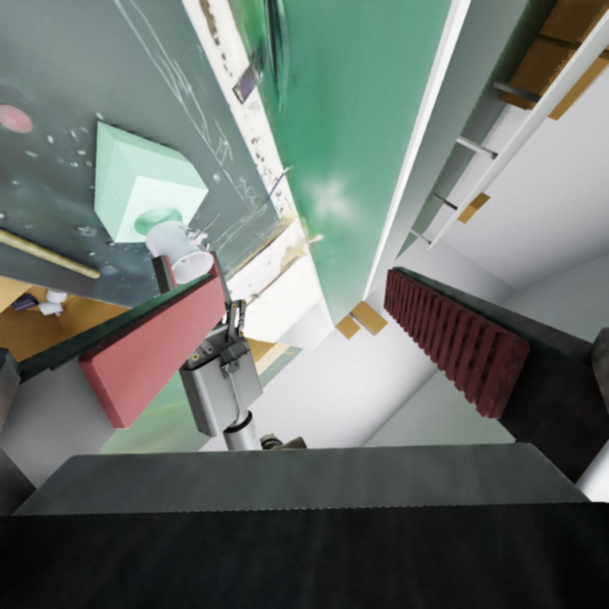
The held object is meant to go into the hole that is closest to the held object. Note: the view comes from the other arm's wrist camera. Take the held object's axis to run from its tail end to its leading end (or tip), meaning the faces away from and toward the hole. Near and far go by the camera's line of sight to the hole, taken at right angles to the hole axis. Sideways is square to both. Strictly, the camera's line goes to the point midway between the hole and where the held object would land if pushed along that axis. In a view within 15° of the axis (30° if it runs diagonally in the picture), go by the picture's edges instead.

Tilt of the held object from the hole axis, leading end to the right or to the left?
left
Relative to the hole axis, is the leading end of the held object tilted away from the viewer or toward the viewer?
away
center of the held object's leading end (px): (169, 238)
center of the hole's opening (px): (159, 222)
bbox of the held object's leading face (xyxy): [145, 220, 190, 253]
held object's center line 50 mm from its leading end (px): (190, 265)
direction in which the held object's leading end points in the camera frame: [-0.65, -0.75, 0.14]
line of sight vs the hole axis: 56 degrees
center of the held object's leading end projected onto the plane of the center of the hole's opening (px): (159, 223)
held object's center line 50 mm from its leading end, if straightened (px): (189, 270)
